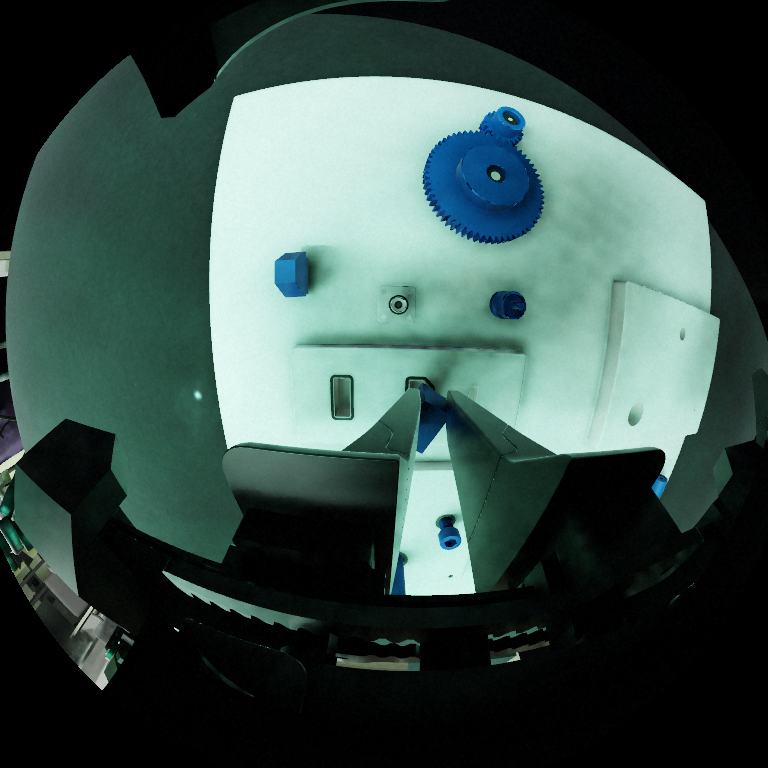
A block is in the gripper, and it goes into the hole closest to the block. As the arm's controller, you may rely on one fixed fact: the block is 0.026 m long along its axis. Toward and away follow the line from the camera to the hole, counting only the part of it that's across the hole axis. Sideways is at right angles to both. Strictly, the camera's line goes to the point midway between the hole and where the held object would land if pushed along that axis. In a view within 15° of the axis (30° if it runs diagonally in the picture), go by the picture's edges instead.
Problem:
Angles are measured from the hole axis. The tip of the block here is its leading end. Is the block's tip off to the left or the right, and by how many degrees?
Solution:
The right, 6°
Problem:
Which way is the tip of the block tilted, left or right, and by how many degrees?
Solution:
Right, 6 degrees
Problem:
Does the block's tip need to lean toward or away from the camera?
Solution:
It needs to lean away from the camera.
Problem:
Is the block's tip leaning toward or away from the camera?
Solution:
It's leaning toward the camera.
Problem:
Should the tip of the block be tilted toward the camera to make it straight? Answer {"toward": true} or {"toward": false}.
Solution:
{"toward": false}
